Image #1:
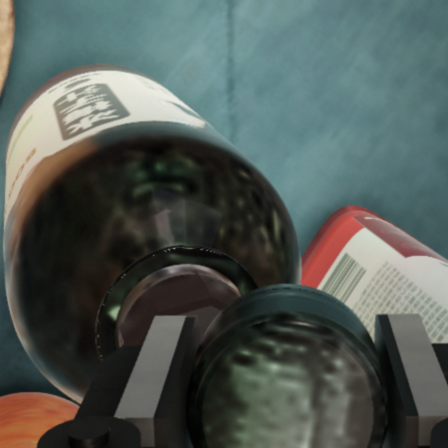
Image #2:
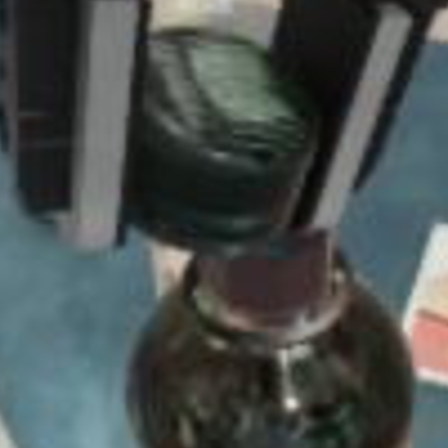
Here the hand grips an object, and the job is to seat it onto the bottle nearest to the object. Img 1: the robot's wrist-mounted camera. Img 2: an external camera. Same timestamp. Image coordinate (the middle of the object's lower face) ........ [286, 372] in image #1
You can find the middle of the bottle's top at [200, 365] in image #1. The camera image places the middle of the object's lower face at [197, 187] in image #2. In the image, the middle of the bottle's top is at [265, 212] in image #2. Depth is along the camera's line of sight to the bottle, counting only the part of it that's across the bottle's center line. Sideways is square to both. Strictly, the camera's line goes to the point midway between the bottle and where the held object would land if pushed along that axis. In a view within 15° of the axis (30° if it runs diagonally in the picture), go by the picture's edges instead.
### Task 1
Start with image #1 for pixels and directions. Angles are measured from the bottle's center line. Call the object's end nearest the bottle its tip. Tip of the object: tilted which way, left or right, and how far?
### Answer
11° to the right
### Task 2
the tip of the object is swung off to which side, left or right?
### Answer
right
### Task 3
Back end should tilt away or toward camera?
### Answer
away
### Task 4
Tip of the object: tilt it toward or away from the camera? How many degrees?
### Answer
Toward, 12°
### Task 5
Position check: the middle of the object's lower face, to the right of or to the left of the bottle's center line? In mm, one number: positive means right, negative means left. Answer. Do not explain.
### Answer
11.7
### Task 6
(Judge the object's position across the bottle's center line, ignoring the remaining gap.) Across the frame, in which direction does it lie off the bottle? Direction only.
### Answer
right
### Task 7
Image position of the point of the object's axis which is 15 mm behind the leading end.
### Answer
[287, 406]
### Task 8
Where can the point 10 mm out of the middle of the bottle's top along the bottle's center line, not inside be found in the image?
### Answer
[211, 390]
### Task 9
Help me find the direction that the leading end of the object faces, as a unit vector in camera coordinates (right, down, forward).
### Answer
[0.02, -0.11, 0.99]
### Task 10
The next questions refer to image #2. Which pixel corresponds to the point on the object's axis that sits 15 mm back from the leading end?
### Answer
[218, 106]
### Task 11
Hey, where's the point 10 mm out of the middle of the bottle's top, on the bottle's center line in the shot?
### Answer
[264, 165]
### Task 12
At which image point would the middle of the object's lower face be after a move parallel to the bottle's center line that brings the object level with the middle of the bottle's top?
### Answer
[204, 240]
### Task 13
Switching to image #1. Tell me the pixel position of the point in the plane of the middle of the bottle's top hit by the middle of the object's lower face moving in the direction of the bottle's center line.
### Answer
[269, 346]
